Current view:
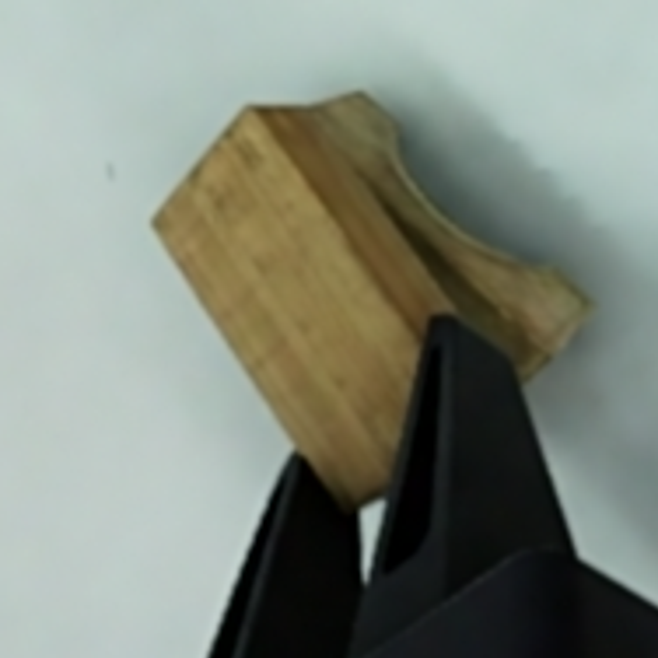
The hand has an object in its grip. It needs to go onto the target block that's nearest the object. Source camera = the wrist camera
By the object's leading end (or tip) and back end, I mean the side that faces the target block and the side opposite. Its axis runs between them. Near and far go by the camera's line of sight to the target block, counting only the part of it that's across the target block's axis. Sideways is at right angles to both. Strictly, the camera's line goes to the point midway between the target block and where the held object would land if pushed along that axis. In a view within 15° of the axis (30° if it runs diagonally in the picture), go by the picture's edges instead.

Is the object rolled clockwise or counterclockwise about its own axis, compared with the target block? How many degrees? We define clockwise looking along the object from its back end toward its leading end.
7° clockwise

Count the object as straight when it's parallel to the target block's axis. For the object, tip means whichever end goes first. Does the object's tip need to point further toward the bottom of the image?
No

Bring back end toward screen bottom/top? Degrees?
Toward screen bottom, 11°

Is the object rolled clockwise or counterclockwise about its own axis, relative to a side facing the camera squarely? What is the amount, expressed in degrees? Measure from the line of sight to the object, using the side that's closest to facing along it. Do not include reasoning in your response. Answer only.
27° counterclockwise

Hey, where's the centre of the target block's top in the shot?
[366, 289]

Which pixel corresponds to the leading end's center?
[351, 298]

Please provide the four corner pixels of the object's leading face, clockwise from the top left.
[307, 100], [520, 396], [395, 495], [206, 215]

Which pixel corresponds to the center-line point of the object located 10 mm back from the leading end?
[315, 306]

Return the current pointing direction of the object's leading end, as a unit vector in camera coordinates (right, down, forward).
[0.54, -0.17, 0.83]

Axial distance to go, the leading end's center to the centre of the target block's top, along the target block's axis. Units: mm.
5.8 mm

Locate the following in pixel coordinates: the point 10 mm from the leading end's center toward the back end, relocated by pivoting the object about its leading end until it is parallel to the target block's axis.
[321, 316]

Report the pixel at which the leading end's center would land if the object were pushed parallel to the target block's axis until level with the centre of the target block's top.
[366, 288]
